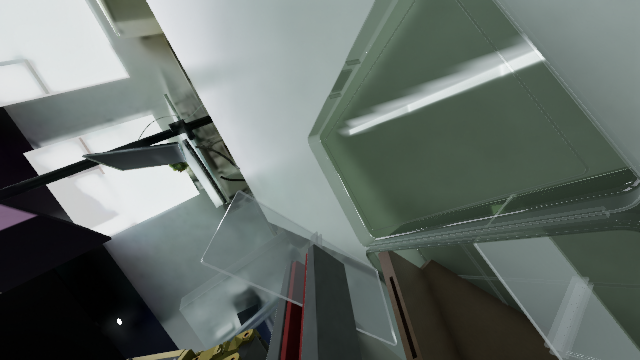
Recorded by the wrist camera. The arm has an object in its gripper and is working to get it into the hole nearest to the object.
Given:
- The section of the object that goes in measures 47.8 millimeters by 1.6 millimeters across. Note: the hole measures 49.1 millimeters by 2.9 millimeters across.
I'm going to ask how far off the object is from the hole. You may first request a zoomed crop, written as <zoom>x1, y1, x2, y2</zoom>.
<zoom>230, 70, 520, 360</zoom>
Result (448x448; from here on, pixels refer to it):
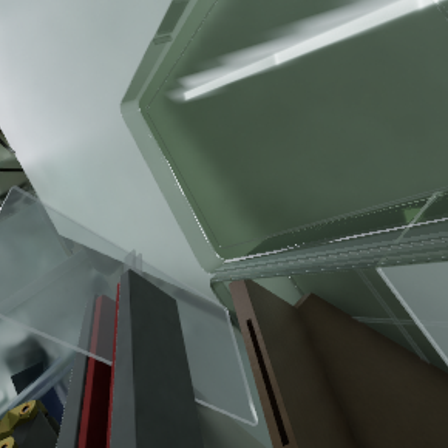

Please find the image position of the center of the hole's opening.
[264, 373]

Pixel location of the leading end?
[239, 359]

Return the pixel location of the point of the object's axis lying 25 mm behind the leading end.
[195, 336]

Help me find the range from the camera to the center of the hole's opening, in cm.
17.3 cm

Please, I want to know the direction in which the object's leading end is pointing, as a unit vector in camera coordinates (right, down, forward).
[0.77, 0.53, 0.34]

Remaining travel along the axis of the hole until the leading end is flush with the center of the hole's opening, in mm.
11.9 mm

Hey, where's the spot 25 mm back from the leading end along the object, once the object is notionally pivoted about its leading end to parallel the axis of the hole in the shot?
[194, 336]

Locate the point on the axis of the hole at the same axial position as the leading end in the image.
[244, 363]

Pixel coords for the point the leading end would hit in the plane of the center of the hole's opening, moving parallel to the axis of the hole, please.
[258, 368]

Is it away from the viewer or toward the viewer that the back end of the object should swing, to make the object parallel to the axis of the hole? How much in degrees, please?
0°

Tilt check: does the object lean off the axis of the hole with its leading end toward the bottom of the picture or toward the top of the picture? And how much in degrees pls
0°

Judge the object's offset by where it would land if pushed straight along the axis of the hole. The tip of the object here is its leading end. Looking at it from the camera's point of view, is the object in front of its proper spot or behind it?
behind

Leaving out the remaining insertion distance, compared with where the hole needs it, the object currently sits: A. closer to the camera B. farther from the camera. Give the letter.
B

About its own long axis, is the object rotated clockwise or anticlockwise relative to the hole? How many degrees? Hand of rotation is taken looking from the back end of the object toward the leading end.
1° anticlockwise
